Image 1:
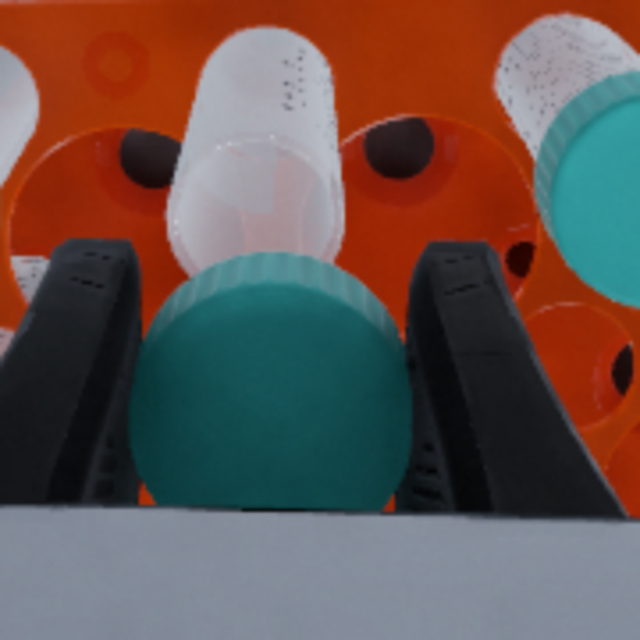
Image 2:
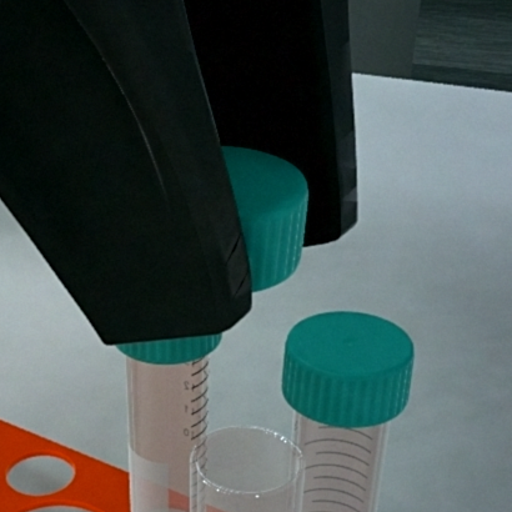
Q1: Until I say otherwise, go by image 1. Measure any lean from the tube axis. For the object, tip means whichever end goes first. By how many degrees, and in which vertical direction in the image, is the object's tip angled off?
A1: 3.4° down
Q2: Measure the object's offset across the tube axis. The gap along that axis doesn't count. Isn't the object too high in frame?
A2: No
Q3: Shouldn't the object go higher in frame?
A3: Yes
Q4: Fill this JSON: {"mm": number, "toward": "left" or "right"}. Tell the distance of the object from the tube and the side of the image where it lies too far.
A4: {"mm": 2.0, "toward": "right"}
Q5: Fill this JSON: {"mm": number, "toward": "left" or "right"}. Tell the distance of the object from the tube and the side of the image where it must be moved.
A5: {"mm": 2.0, "toward": "left"}
